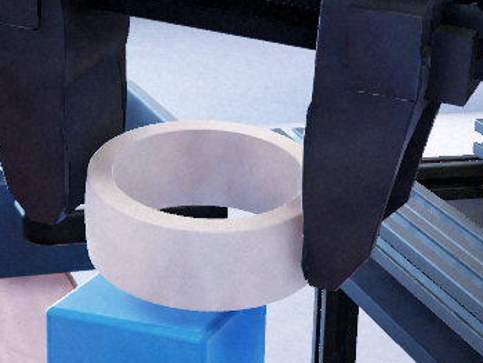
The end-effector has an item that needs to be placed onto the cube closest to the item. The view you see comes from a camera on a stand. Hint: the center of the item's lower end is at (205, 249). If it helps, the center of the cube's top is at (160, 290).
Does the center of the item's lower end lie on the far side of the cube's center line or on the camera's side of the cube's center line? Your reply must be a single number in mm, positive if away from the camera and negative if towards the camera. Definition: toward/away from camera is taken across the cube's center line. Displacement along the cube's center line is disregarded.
2.4
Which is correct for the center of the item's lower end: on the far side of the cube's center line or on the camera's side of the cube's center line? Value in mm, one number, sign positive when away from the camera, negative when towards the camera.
2.4
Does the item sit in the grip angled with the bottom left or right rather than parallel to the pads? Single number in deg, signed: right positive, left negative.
0
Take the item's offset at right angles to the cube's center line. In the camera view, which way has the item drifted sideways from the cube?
To the right
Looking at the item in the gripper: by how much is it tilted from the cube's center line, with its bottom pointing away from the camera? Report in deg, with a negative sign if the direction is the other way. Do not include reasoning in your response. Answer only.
10
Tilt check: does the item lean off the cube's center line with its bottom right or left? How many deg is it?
1° left
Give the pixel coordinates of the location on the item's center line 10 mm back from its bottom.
(207, 197)
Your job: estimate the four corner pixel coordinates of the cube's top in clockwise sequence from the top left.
(41, 307), (122, 251), (270, 275), (203, 335)
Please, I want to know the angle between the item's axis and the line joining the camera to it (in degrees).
61
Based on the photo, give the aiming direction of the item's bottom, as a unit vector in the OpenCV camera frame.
[-0.05, 0.86, 0.51]
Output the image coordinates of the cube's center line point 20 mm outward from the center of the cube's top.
(160, 178)
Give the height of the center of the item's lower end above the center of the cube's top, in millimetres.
6.7
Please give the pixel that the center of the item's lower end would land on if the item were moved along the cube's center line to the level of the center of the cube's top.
(204, 286)
